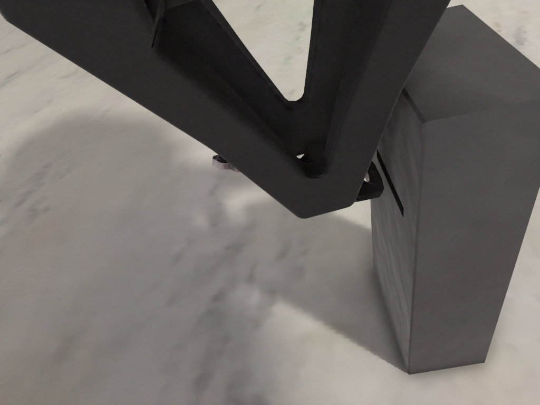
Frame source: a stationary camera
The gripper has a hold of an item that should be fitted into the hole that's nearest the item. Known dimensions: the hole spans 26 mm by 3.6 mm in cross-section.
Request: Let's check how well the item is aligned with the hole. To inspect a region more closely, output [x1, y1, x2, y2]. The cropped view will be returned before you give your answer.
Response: [110, 40, 430, 360]
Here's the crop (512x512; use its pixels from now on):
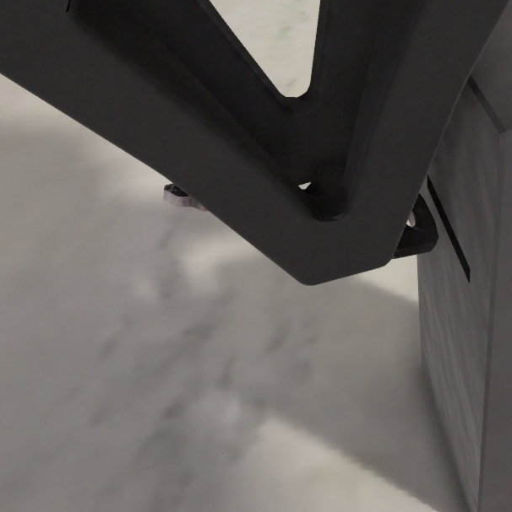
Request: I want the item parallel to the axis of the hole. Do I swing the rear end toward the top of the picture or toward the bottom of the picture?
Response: down
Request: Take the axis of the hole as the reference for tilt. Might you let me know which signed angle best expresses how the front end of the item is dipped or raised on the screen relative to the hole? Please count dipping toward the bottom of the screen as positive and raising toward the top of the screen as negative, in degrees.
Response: +15.0°
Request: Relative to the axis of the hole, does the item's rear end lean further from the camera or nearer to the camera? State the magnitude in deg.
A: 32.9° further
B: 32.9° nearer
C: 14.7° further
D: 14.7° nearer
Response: D
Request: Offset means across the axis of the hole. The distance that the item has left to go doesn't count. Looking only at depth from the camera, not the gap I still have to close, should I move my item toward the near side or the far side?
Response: Toward the near side.
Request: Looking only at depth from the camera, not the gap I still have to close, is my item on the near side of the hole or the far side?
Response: It's on the far side.
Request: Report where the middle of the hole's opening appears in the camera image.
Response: x=446, y=224
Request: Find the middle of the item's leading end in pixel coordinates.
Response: x=428, y=215
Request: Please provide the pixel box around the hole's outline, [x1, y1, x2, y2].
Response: [426, 171, 470, 284]
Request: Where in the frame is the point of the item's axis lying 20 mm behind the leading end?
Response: x=317, y=205
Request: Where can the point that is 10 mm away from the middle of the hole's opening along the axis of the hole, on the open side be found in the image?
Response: x=388, y=235
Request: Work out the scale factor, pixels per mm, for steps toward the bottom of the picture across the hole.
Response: 5.8
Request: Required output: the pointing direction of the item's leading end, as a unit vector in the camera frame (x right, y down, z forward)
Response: [0.98, 0.07, 0.18]
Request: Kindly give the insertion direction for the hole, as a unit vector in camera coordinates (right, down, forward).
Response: [0.98, -0.19, -0.07]
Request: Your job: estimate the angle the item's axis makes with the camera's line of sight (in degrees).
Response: 65.9°
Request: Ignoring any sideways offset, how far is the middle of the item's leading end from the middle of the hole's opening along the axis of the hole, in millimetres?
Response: 2.4 mm
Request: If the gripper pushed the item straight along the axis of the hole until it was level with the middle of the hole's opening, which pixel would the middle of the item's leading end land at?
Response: x=442, y=212
